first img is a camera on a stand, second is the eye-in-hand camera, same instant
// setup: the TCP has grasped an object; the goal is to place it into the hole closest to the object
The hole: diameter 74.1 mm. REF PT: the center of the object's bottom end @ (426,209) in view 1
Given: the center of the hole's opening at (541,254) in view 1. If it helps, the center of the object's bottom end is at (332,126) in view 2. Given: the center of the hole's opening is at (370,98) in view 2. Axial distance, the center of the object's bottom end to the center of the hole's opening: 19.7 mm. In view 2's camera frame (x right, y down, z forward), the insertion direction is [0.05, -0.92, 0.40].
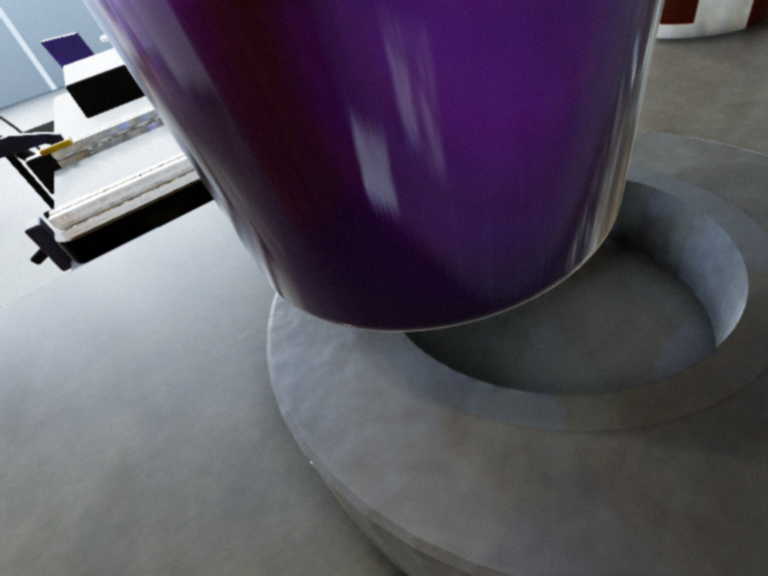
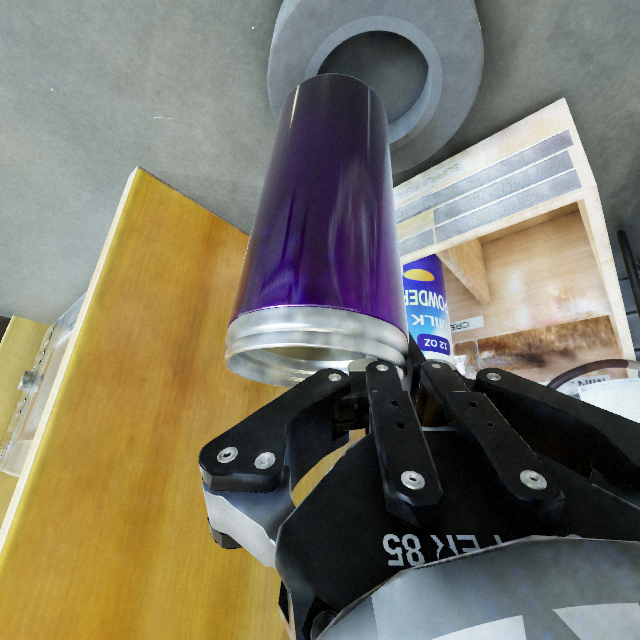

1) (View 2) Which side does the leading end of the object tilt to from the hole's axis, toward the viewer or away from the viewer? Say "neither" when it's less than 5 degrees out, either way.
neither

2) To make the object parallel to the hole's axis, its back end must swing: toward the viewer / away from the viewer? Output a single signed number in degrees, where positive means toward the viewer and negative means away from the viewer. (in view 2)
1

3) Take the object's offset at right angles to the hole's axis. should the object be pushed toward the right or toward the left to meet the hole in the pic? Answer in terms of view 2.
toward the right

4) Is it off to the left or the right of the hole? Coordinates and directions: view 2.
left

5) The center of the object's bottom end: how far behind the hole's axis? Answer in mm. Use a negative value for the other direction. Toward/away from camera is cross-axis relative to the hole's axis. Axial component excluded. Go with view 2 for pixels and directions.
4

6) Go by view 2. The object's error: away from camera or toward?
Away from the camera.
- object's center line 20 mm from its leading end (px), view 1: (406,110)
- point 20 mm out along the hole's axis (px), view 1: (543,175)
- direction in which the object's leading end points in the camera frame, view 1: [0.24, 0.71, 0.66]
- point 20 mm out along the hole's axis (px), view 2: (371,120)
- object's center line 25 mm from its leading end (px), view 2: (330,155)
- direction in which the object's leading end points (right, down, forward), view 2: [0.07, -0.92, 0.38]
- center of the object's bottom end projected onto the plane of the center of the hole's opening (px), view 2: (333,106)
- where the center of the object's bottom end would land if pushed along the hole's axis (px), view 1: (439,281)

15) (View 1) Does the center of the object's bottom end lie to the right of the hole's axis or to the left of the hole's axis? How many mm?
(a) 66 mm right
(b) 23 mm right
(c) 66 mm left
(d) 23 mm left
d

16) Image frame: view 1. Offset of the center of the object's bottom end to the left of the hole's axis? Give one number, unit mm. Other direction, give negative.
23
